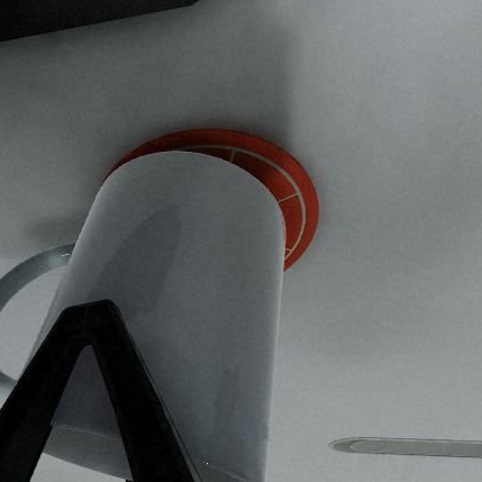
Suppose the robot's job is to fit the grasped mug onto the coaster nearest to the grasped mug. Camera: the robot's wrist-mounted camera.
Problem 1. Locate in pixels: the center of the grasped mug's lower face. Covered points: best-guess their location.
(187, 229)
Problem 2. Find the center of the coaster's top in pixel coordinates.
(201, 234)
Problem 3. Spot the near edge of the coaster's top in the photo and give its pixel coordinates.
(207, 131)
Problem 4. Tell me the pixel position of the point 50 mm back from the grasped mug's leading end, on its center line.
(161, 333)
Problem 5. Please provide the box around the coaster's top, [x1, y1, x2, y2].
[93, 133, 318, 296]
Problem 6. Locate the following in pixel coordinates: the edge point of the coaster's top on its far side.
(197, 297)
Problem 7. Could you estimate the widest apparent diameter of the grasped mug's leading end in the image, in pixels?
189 px
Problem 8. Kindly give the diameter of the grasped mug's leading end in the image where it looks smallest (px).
132 px
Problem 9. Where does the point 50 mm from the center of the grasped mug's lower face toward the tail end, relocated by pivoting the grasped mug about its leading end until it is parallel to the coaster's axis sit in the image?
(182, 333)
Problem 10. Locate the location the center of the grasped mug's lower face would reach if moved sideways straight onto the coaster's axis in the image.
(200, 250)
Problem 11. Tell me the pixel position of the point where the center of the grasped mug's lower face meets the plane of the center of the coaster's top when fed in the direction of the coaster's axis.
(188, 212)
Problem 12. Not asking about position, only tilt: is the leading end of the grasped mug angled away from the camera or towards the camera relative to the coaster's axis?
towards
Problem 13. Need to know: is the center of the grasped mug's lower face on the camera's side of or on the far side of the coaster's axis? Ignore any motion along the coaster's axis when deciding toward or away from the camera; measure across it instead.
camera's side
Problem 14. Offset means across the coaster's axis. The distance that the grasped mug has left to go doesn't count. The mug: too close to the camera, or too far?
Too close
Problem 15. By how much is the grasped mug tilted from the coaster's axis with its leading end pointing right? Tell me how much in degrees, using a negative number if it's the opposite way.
8.8
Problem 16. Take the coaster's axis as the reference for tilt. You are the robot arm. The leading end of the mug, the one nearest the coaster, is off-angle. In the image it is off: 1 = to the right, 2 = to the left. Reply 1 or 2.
1
